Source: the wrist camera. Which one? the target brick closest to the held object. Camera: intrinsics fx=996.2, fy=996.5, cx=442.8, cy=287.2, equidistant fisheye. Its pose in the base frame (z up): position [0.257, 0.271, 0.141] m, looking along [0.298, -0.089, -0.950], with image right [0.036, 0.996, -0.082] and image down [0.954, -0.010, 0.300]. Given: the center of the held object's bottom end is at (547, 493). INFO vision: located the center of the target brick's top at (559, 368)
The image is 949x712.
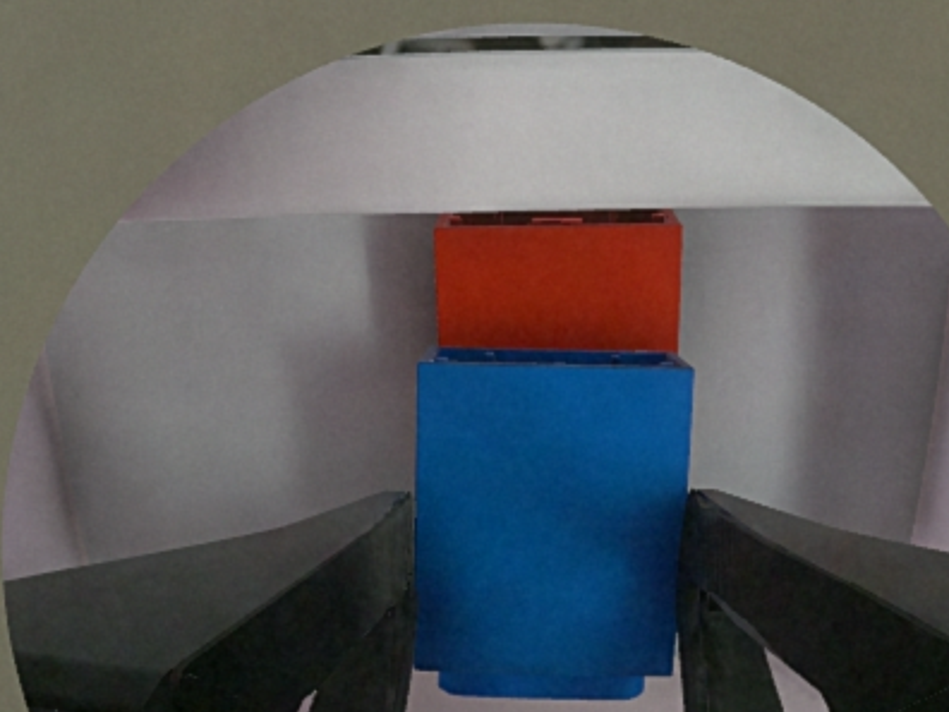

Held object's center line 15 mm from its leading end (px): (550, 526)
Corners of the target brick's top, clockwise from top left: (431, 226), (685, 224), (672, 495), (442, 496)
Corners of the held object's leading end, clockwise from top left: (429, 346), (674, 351), (657, 629), (425, 623)
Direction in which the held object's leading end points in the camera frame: [0.08, -0.05, 1.00]
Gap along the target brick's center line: 6.8 mm
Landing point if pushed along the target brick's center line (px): (547, 469)
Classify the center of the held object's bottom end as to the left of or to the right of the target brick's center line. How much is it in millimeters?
Left, 2.3 mm
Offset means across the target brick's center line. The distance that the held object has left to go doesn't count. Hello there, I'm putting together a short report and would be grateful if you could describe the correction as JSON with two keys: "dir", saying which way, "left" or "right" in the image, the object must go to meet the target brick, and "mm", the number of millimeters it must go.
{"dir": "right", "mm": 2.3}
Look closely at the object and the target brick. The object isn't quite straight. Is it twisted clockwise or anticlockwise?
clockwise
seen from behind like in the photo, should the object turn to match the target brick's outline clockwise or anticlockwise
anticlockwise
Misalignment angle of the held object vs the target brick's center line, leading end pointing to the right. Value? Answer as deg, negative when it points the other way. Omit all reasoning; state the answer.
-1
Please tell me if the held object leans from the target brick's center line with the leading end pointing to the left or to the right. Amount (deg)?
Left, 1 degree
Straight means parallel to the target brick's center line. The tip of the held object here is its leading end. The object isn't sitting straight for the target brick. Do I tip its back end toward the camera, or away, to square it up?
Away
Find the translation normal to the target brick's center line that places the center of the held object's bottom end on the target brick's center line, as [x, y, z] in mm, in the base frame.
[-15.1, 1.5, 0.0]
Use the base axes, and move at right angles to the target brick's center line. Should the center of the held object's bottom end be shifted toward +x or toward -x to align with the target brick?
-x
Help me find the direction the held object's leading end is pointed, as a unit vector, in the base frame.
[0.25, -0.01, -0.97]
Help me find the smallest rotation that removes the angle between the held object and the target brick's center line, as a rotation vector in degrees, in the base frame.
[0, 14, 0]
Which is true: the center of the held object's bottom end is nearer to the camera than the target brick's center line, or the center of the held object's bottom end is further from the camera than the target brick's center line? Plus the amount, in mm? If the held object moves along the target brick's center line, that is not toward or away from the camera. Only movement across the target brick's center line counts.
Further, 15.0 mm
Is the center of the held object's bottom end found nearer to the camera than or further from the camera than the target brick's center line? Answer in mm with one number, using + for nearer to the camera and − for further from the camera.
-15.0
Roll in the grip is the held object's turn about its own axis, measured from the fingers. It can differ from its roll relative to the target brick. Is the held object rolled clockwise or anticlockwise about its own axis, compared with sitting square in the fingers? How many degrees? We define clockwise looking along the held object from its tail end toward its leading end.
Clockwise, 2 degrees
